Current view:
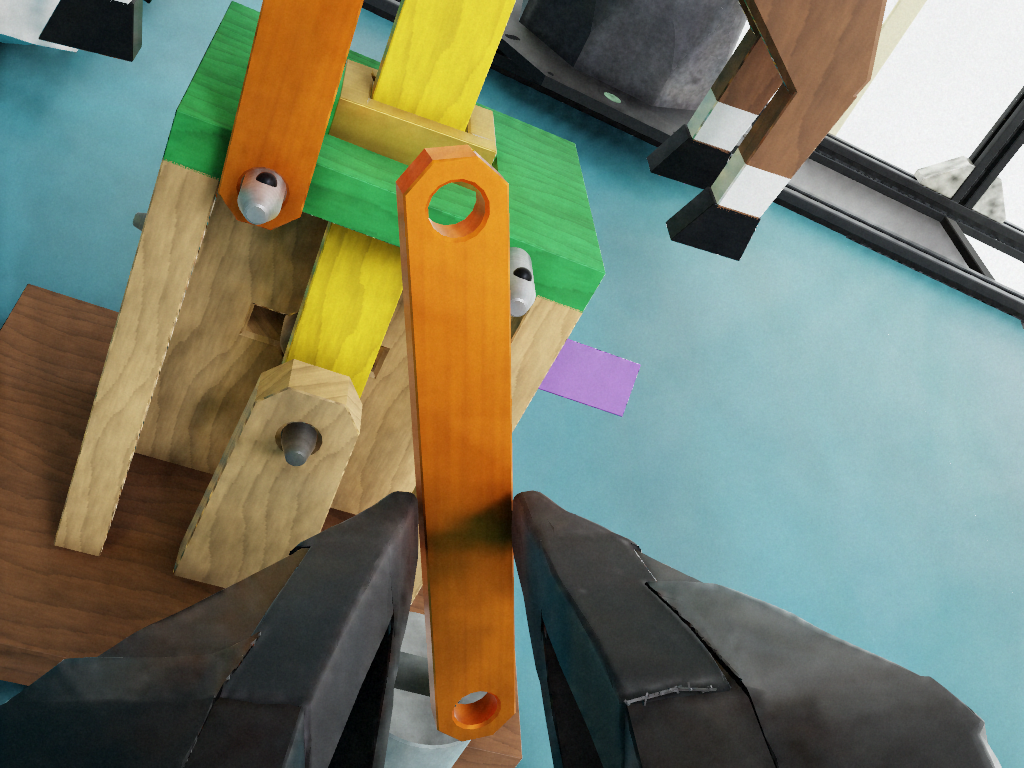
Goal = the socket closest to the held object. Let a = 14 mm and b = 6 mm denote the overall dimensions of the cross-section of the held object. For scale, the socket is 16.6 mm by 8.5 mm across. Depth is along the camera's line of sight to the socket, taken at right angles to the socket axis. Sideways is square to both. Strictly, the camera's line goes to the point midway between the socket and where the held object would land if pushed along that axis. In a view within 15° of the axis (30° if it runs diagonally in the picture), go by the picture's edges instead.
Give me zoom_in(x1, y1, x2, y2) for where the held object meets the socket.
zoom_in(250, 338, 680, 768)
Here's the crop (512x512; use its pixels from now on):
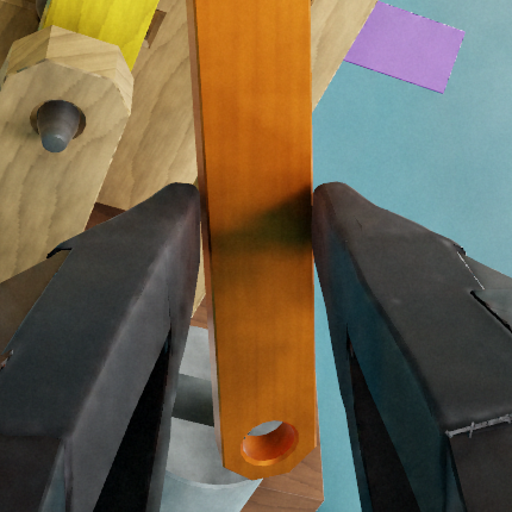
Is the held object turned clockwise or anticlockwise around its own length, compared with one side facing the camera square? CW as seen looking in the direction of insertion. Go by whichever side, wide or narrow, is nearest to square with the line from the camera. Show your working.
Across its bottom, its midline runs from (237, 469) to (294, 456)
Square to the camera, that would run from (236, 464) to (295, 461)
So it's rolled about 12° anticlockwise
Answer: Anticlockwise
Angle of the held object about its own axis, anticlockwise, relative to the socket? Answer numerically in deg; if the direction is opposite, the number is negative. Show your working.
Across its bottom, its midline runs from (237, 469) to (294, 456)
Matched to the socket, that would run from (236, 464) to (295, 460)
So it's rolled about 11° anticlockwise
Answer: 11
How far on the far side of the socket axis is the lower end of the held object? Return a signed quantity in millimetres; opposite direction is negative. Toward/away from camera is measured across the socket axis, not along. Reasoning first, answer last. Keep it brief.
Bottom at (266, 462), socket at (200, 400)
Gap along the axis ≈ 3.6 mm
Pushed straight in, it lands at (256, 476)
Its miss has a component of 28.7 px nearer to the camera
Scale that way ≈ 5.1 px/mm
Offset = 28.7 / 5.1 = 5.6 mm
Answer: -5.6
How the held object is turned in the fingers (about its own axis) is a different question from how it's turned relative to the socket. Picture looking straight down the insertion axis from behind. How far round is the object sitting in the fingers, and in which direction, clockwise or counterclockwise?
14° counterclockwise
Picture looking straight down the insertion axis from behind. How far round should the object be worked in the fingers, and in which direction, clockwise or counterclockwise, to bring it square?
14° clockwise
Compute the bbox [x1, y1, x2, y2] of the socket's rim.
[148, 366, 249, 435]
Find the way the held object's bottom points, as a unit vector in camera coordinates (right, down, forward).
[0.01, 0.87, 0.49]
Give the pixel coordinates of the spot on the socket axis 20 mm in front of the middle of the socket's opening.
(250, 320)
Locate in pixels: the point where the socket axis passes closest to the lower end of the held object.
(209, 386)
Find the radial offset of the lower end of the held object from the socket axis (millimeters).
14.7 mm
